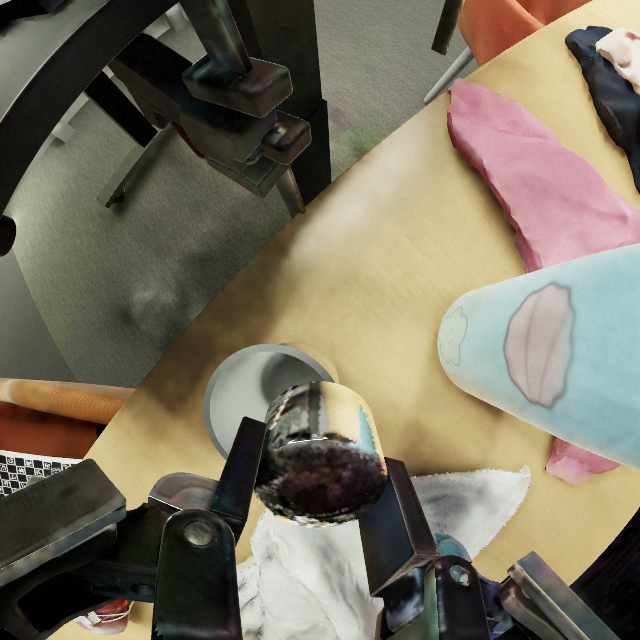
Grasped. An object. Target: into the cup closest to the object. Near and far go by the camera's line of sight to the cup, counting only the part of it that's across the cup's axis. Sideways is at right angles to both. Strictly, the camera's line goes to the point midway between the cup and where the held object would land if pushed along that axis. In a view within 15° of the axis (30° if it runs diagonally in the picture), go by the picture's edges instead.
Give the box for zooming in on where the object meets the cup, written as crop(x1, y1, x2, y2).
crop(70, 240, 450, 620)
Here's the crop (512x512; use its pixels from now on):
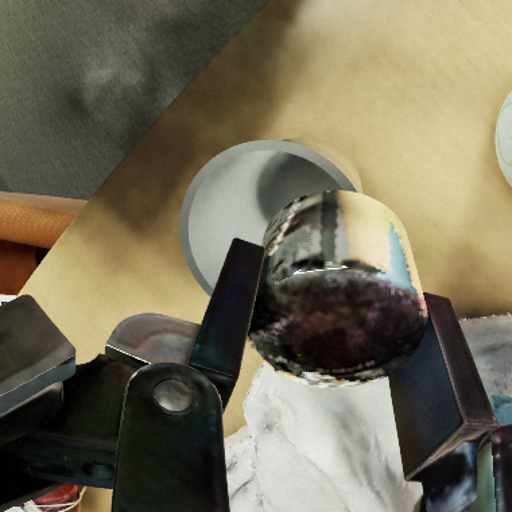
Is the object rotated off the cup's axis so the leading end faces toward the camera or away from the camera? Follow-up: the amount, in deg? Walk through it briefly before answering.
Leading end at (335, 253)
30 mm back along its center line: (334, 337)
If it were straight, that would be at (325, 300)
The difference has a component of 32.8 px away from the camera
At about 4.54 px/mm, that's 32.8 / 4.54 = 7.2 mm
Its rear end leans asin(7.2 / 30) = 14° that way, so its leading end points toward the camera
Answer: Toward, 14°
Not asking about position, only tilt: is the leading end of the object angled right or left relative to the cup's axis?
Left
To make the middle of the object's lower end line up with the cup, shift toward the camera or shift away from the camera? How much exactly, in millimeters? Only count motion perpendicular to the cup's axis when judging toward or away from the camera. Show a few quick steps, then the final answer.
Leading end at (335, 253), cup at (270, 237)
Gap along the axis ≈ 14.0 mm
Pushed straight in, it lands at (338, 239)
Its miss has a component of 29.1 px toward the camera
Scale that way ≈ 3.25 px/mm
Offset = 29.1 / 3.25 = 9.0 mm
Answer: Away, 9.0 mm
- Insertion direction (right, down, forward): [0.06, 0.03, 1.00]
